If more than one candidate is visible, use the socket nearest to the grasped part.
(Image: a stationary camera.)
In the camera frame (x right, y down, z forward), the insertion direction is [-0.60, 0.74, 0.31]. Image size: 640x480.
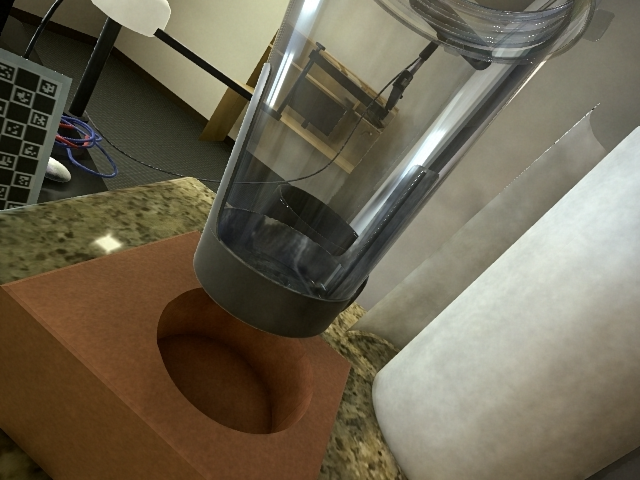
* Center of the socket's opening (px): (244, 348)
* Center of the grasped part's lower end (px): (264, 288)
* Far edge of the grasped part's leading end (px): (283, 268)
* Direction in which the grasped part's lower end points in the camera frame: [-0.50, 0.83, 0.26]
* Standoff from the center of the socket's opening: 0.0270 m
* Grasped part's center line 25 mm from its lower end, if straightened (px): (294, 249)
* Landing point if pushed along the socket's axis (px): (234, 326)

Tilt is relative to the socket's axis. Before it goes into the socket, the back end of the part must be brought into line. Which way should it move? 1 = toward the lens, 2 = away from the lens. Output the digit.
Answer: 1

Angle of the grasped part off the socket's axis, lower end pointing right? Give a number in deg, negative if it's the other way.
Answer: 8

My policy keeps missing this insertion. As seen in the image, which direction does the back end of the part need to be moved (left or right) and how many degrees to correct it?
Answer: Right, 8 degrees

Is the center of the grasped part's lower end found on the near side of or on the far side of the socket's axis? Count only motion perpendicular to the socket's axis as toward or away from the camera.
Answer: Far side
